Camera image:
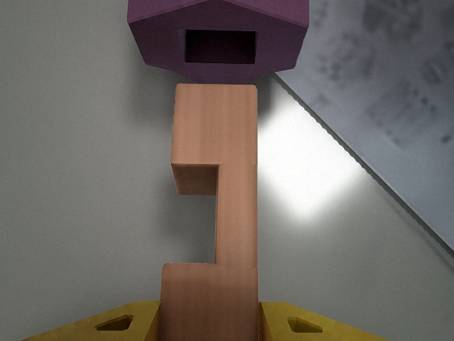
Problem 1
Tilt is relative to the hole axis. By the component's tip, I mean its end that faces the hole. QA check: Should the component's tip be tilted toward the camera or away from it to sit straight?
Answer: The tip should be tilted 14° toward the camera.
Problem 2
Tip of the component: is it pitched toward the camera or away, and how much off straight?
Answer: Away, 14°
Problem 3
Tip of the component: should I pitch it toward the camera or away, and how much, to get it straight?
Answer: Toward, 14°
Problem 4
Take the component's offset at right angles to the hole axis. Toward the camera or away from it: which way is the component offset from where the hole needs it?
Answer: Toward
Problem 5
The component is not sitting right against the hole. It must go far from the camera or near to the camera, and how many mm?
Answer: Far from the camera, by 6.8 mm.
